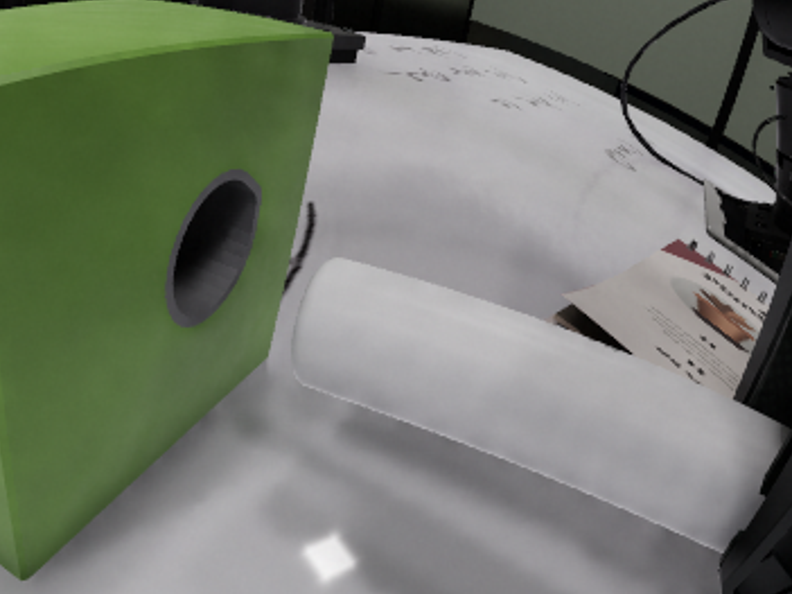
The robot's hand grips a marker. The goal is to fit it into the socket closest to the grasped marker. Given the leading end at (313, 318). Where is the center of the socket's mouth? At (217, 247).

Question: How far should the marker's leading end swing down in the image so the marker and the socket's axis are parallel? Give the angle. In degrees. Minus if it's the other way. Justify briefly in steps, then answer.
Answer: Leading end at (313, 318)
50 mm back along its center line: (687, 457)
If it were straight, that would be at (659, 510)
The difference has a component of 59.5 px up in the image
At about 8.34 px/mm, that's 59.5 / 8.34 = 7.1 mm
Its back end leans asin(7.1 / 50) = 8° that way, so its leading end points down in the image
Answer: -8
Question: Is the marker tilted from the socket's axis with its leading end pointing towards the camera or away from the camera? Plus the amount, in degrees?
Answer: 2 degrees away
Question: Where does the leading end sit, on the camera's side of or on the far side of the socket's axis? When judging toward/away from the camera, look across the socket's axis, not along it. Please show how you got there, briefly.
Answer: Leading end at (313, 318), socket at (217, 247)
Gap along the axis ≈ 11.5 mm
Pushed straight in, it lands at (236, 284)
Its miss has a component of 31.3 px away from the camera
Scale that way ≈ 3.22 px/mm
Offset = 31.3 / 3.22 = 9.7 mm
Answer: Far side
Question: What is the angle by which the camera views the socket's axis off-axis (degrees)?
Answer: 65
